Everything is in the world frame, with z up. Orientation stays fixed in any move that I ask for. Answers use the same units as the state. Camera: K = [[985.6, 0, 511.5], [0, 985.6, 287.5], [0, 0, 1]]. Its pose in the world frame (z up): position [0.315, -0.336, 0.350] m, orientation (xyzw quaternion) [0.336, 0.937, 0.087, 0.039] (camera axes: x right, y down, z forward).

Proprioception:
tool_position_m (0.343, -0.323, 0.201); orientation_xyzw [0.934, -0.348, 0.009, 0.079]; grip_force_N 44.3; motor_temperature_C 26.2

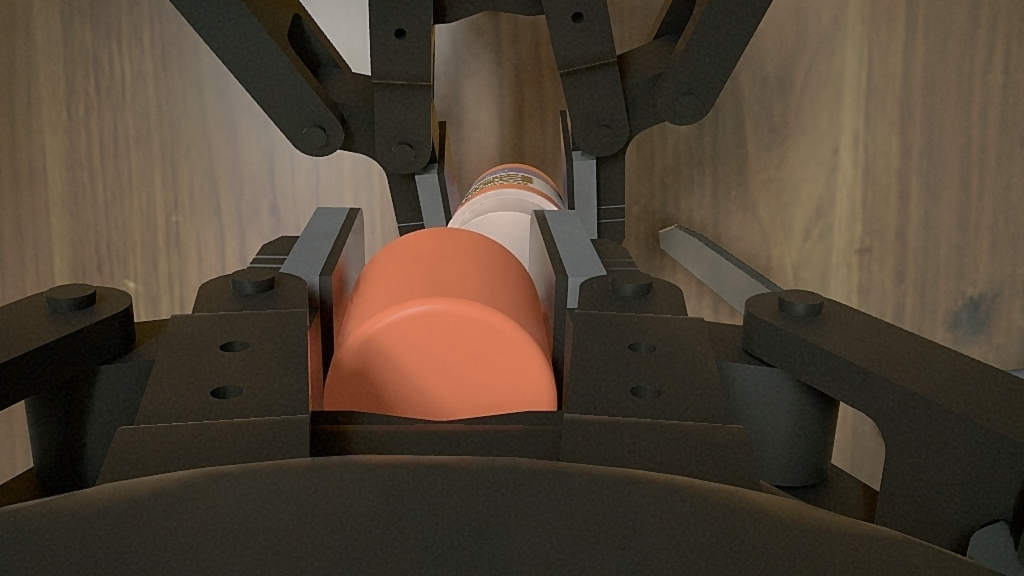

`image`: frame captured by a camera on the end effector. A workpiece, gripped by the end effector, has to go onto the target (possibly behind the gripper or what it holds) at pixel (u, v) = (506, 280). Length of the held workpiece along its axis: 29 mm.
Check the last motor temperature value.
26.2 C
